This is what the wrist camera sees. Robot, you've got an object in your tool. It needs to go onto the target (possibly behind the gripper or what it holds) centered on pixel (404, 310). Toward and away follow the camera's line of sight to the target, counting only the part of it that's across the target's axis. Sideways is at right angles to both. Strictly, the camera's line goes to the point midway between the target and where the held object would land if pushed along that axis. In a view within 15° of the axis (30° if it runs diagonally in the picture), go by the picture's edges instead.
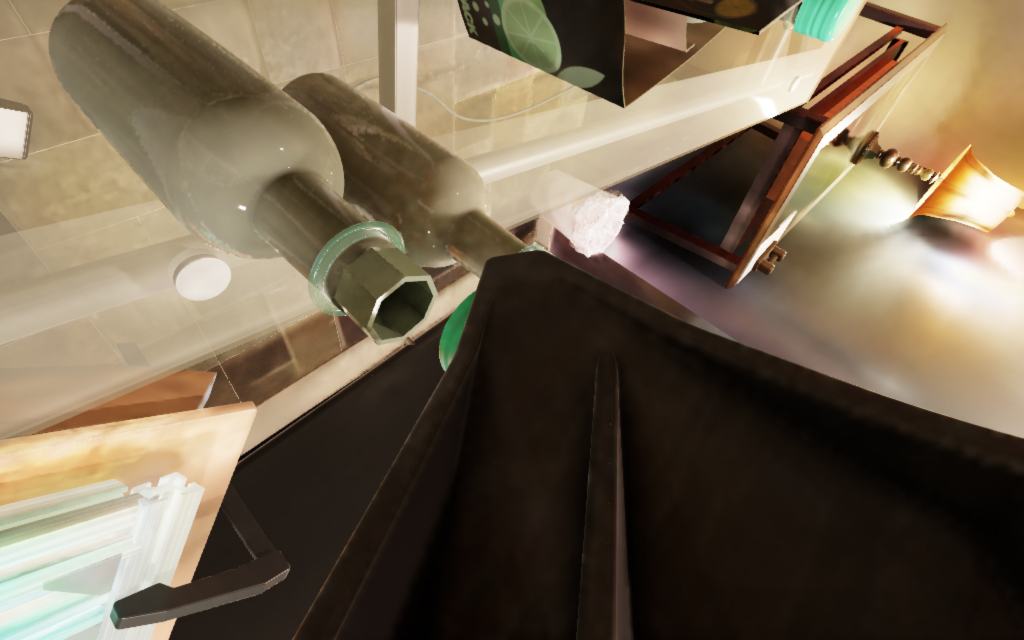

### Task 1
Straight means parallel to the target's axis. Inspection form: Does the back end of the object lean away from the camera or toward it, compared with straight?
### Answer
The back end leans 17° toward the camera.

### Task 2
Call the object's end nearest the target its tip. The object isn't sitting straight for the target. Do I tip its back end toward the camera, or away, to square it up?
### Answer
Away

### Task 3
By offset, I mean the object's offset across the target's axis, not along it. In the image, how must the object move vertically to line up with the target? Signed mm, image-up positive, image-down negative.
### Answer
-9.0 mm

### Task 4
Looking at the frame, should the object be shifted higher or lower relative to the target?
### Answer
Lower
